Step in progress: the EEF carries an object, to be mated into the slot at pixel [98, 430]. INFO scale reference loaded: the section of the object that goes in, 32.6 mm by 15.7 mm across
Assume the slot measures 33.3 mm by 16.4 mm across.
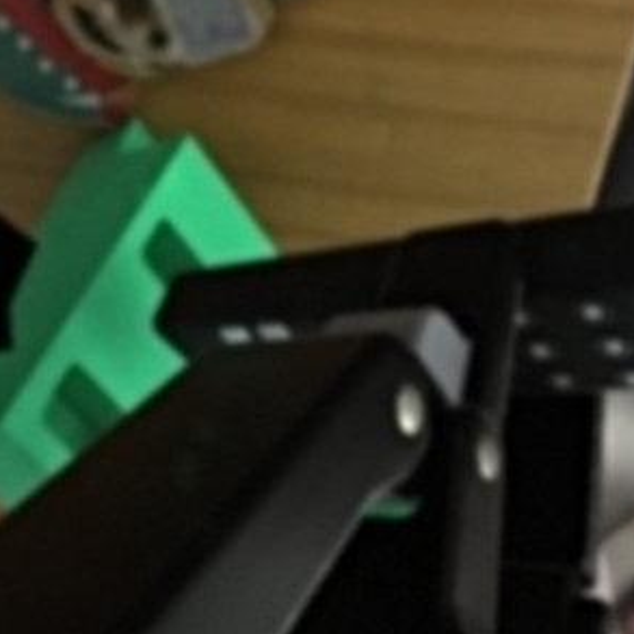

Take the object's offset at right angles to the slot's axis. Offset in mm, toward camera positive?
-5.9 mm
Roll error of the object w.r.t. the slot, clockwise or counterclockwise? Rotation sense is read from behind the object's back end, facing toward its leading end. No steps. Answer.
Counterclockwise
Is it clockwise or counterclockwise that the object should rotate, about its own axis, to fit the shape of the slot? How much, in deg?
Clockwise, 6°
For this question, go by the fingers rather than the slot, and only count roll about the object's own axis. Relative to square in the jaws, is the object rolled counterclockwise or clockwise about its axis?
Counterclockwise
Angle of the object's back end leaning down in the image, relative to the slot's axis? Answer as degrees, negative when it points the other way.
1
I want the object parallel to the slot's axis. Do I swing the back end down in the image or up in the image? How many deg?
Up, 1°
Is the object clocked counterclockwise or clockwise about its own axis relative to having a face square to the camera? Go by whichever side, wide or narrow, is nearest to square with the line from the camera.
Clockwise
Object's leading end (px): (194, 336)
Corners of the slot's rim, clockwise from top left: (73, 357), (153, 440), (122, 503), (35, 418)
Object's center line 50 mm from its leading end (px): (377, 320)
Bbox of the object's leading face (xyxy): [142, 272, 240, 399]
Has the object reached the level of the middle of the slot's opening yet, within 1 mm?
No
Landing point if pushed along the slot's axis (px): (118, 343)
